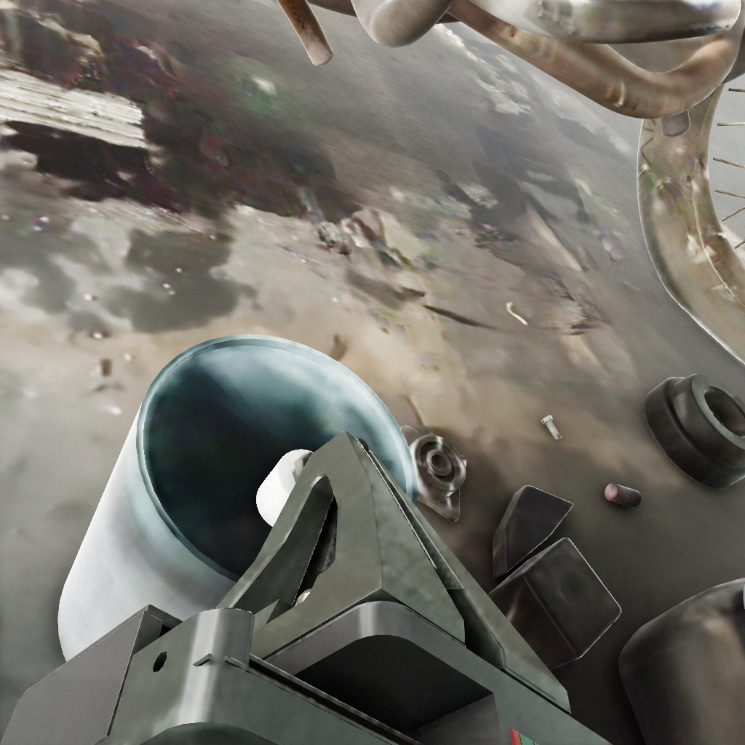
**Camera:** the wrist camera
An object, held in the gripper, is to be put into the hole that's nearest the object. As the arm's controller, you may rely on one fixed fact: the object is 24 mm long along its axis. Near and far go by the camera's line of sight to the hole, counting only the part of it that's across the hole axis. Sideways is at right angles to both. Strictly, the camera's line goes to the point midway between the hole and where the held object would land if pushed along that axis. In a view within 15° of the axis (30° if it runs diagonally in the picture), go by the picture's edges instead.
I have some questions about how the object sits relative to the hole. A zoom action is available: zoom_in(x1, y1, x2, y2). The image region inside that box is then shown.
zoom_in(250, 420, 350, 520)
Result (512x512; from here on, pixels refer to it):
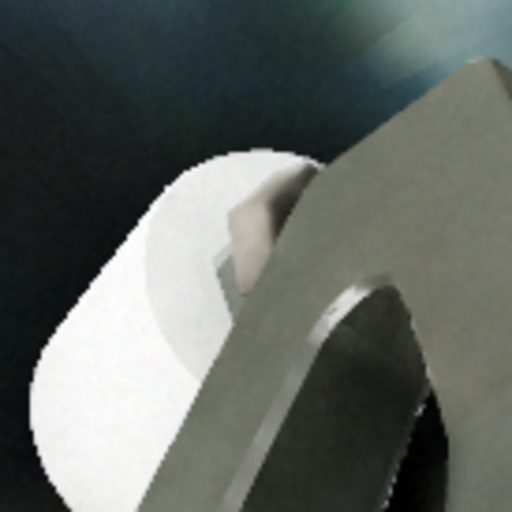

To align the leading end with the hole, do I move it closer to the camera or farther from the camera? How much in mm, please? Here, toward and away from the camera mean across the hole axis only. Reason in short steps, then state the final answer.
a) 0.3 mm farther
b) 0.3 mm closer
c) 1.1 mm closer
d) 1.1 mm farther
Leading end at [281, 254], hole at [293, 289]
Gap along the axis ≈ 3.2 mm
Pushed straight in, it lands at [259, 280]
Its miss has a component of 15.2 px closer to the camera
Scale that way ≈ 14.06 px/mm
Offset = 15.2 / 14.06 = 1.1 mm
Final answer: d

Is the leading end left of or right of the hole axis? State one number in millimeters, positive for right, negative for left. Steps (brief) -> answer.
Leading end at [281, 254], hole at [293, 289]
Gap along the axis ≈ 3.2 mm
Pushed straight in, it lands at [259, 280]
Its miss has a component of 32.0 px left
Scale that way ≈ 17.48 px/mm
Offset = 32.0 / 17.48 = 1.8 mm
Final answer: -1.8

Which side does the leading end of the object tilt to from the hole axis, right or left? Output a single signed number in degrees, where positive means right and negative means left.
-19

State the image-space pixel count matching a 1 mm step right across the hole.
17.4
